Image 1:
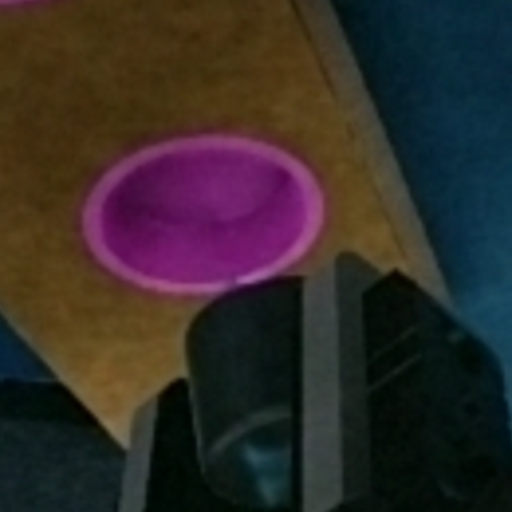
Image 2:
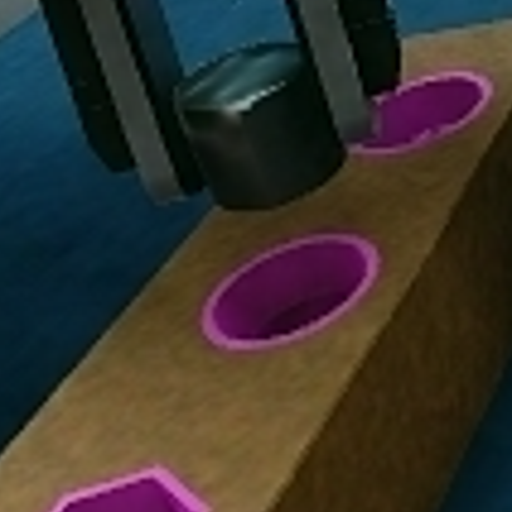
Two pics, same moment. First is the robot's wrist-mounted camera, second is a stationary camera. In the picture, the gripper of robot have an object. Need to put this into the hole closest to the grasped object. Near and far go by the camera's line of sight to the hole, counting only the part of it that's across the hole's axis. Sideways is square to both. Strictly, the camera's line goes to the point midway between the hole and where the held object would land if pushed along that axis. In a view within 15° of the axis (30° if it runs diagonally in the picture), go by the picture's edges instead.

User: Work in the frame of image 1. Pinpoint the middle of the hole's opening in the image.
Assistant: [203, 220]

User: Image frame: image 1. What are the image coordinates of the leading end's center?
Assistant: [275, 335]

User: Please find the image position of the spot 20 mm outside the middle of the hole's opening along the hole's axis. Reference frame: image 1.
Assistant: [215, 343]

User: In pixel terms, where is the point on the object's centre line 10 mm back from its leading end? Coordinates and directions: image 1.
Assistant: [289, 403]

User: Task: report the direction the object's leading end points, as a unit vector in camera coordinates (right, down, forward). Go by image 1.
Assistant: [-0.13, -0.82, 0.56]

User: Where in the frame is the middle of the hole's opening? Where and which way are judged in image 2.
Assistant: [288, 289]

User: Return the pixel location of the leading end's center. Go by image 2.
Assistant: [278, 173]

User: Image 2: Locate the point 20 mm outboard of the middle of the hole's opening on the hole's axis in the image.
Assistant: [240, 189]

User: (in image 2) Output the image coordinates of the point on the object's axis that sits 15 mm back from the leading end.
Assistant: [246, 89]

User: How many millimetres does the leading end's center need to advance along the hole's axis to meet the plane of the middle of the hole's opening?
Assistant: 21.7 mm

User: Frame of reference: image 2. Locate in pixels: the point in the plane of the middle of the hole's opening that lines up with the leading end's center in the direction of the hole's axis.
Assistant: [330, 284]

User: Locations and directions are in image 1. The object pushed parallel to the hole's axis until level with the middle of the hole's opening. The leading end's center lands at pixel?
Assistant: [257, 199]

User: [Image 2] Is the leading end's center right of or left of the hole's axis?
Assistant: Right
